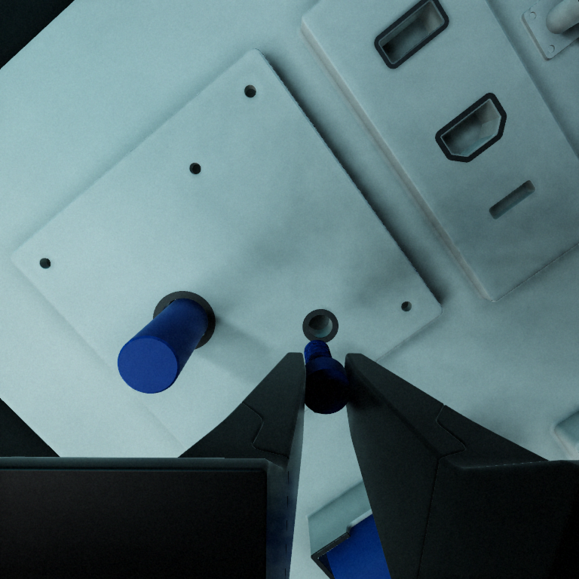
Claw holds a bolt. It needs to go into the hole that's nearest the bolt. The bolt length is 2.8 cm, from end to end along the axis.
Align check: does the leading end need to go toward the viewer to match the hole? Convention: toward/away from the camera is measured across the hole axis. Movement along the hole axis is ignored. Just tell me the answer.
yes
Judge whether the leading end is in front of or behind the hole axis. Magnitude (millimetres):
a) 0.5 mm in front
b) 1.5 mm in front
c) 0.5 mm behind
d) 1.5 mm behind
d
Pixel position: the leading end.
(316, 351)
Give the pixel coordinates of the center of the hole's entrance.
(320, 326)
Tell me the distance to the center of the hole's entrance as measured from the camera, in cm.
14.5 cm
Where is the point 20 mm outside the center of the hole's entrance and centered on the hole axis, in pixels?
(326, 345)
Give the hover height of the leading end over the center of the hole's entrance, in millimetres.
18.2
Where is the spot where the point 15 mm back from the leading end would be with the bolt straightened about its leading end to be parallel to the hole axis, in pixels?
(321, 370)
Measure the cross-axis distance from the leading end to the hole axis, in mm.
3.9
